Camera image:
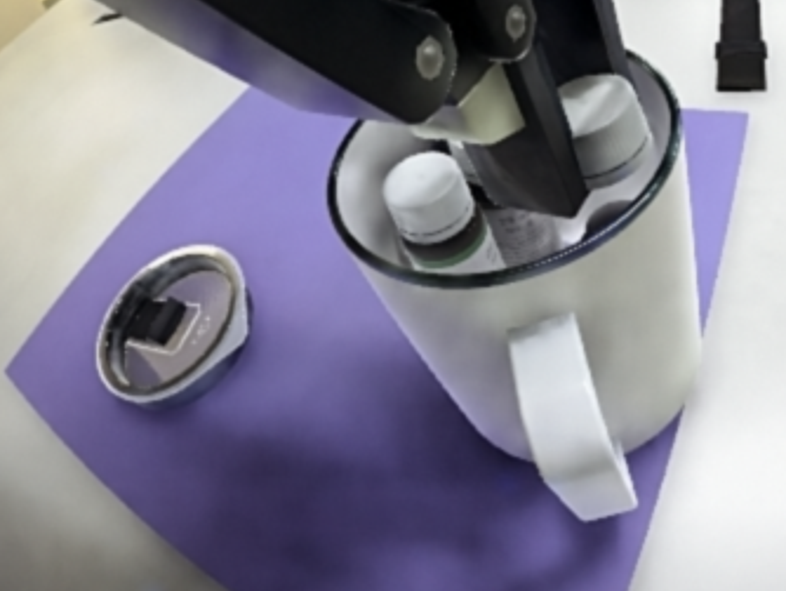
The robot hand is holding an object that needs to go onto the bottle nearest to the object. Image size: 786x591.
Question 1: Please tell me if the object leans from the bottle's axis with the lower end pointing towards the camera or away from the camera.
towards

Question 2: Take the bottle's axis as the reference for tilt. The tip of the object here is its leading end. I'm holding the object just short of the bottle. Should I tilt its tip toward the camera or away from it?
Away from the camera.

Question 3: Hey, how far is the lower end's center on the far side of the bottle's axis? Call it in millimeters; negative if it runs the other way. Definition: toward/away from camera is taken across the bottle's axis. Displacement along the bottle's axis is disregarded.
0.0

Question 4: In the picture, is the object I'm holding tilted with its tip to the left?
No

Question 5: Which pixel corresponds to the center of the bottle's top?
(619, 225)

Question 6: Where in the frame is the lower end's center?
(602, 154)

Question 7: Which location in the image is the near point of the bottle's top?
(625, 251)

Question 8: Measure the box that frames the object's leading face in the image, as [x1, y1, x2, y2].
[554, 121, 653, 191]

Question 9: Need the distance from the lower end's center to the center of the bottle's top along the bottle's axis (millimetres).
22.2

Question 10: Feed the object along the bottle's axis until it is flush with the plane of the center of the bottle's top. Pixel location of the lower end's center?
(618, 225)

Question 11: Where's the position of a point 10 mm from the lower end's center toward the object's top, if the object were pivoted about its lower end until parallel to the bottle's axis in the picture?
(594, 117)

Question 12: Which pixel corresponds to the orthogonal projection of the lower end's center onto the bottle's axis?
(604, 154)
